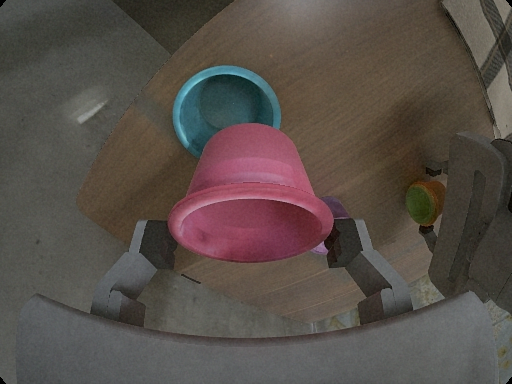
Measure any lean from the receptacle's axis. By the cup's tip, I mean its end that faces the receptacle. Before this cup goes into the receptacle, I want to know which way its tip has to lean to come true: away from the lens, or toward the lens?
Away from the lens

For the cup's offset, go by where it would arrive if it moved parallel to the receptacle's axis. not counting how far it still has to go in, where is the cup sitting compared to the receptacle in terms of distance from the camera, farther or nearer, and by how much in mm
farther, 7.2 mm

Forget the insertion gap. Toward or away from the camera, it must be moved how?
Toward the camera

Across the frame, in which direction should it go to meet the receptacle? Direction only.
left

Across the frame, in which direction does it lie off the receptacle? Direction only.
right
